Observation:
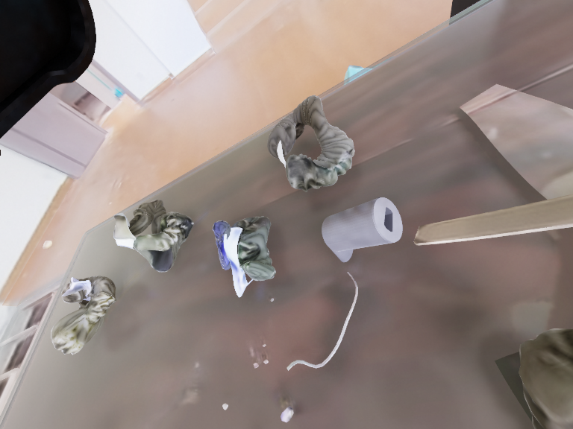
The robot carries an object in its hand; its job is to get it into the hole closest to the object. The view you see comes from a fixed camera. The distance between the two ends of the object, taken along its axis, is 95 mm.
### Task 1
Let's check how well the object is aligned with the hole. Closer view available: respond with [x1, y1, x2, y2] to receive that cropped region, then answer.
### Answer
[323, 150, 573, 400]
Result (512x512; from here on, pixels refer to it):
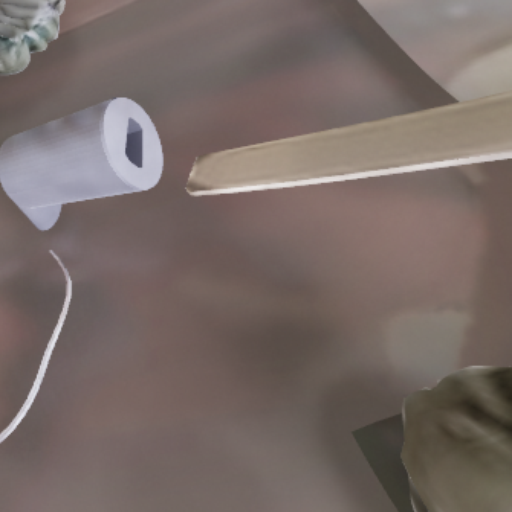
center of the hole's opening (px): [134, 142]
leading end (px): [186, 178]
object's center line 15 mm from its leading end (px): [317, 156]
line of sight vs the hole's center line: 60°
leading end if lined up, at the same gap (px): [189, 127]
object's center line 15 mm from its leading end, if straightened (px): [317, 156]
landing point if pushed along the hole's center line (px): [127, 188]
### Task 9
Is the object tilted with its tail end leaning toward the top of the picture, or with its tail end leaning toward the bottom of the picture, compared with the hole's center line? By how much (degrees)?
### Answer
0°
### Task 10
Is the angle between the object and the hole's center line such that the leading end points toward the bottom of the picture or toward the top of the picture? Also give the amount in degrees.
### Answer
0°
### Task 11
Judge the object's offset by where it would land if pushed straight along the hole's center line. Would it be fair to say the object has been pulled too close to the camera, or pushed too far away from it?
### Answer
pulled
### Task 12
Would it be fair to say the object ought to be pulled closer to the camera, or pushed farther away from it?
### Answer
pushed
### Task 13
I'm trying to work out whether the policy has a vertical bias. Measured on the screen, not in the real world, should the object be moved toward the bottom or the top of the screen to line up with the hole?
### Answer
Top
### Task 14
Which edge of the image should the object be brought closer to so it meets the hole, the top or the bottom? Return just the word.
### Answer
top
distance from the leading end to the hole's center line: 9.6 mm
